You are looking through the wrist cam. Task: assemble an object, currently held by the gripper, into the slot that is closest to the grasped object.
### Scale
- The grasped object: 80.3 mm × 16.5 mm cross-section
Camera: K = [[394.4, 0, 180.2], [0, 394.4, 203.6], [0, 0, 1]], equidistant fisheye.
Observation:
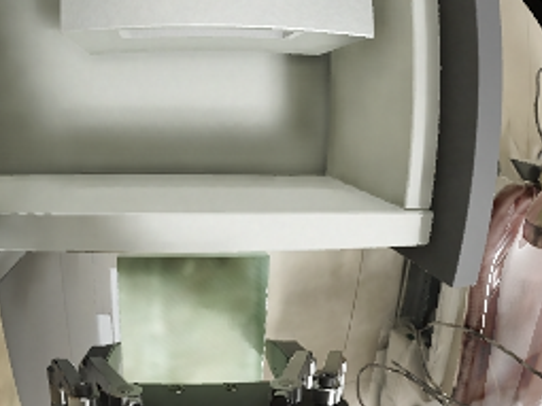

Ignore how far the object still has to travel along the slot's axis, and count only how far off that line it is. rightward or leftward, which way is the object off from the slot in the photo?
leftward
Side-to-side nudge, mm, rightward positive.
11.0 mm
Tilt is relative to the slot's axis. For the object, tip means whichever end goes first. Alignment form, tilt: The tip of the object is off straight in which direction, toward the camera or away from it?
The tip is off straight by 7° away from the camera.
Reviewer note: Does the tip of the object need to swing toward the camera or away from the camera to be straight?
The tip needs to swing 7° toward the camera.
